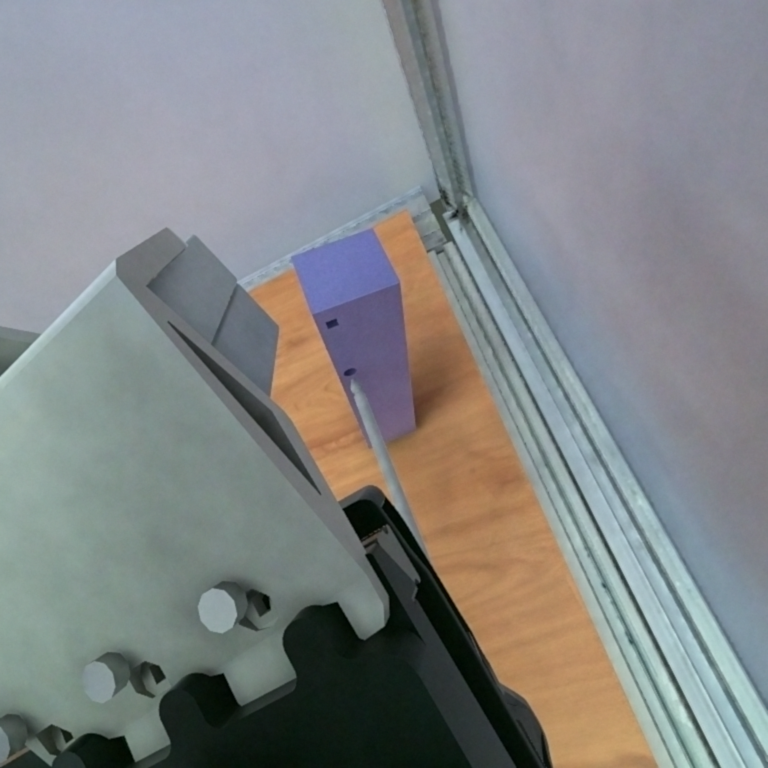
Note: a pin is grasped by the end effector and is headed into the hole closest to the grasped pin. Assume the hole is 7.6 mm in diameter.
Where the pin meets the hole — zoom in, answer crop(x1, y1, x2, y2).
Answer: crop(310, 350, 410, 450)
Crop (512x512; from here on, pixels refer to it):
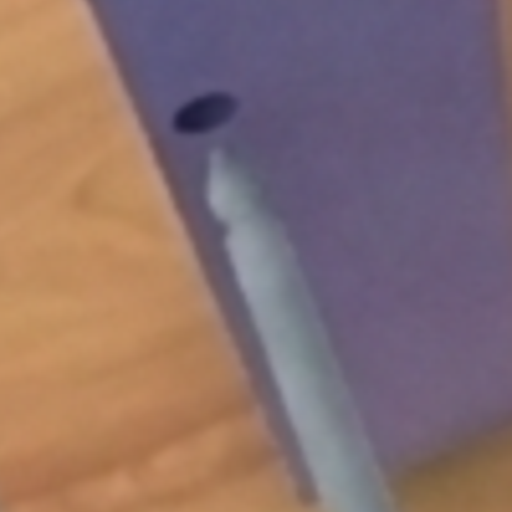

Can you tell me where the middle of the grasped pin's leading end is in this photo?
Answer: (222, 151)

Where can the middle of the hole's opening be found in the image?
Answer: (205, 114)

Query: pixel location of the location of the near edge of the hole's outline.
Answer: (199, 97)

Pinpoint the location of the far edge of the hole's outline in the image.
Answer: (212, 130)

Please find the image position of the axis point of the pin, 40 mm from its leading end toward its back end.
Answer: (341, 461)

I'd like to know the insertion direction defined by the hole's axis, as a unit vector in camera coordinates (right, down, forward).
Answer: [-0.35, -0.82, 0.46]

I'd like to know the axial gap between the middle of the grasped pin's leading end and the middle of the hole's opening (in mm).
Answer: 4.9 mm

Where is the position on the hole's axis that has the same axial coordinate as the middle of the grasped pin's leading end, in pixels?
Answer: (220, 151)

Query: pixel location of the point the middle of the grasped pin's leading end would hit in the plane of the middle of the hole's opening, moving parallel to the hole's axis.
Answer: (207, 113)

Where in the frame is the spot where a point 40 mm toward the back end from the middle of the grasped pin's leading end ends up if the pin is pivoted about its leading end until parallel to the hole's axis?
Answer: (351, 487)

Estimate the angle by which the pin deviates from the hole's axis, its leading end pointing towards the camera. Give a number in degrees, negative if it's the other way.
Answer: -9

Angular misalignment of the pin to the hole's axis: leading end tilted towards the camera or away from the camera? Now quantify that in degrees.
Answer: Away, 9°
